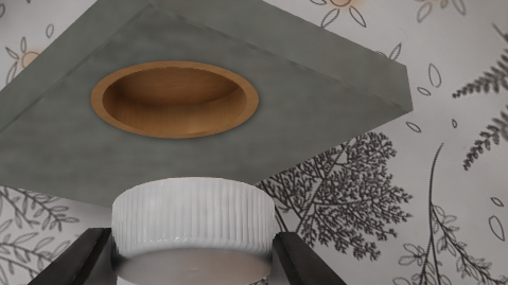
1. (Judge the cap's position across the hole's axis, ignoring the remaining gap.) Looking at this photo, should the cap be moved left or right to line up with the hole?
It should be moved left.

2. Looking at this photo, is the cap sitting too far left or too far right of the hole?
It's sitting too far right.

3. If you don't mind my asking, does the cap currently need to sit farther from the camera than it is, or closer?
farther
